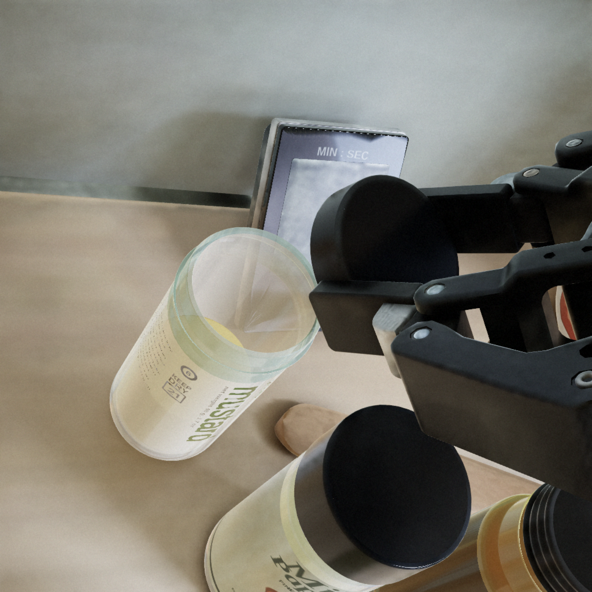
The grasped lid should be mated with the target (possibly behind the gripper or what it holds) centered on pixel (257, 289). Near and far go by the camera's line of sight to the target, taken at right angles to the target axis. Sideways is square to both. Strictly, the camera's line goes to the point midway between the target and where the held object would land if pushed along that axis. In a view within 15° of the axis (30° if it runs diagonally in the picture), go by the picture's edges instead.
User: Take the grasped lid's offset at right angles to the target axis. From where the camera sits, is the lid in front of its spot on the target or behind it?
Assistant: behind
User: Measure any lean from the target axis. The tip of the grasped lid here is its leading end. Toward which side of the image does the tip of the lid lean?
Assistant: Left
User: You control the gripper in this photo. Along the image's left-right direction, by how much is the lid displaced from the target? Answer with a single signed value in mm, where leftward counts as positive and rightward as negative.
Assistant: -22 mm
